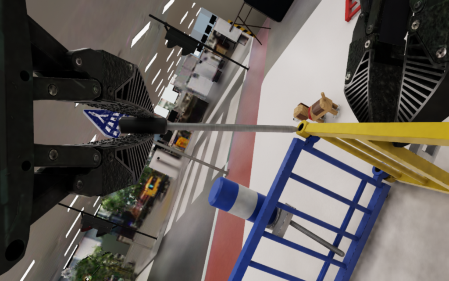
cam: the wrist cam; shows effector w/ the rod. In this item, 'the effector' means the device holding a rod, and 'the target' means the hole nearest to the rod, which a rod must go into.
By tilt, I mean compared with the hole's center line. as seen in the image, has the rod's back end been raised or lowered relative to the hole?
it's been lowered.
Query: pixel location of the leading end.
[297, 129]
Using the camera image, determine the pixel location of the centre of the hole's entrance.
[300, 127]
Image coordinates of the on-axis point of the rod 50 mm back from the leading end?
[241, 128]
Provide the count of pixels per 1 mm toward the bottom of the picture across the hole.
1.2
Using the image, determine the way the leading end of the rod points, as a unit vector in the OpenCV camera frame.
[0.98, 0.01, 0.20]
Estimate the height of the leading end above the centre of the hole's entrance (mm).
2 mm
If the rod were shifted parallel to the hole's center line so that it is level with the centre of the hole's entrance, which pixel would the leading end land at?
[299, 130]
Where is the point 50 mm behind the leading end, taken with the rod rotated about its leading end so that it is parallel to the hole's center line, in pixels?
[247, 103]
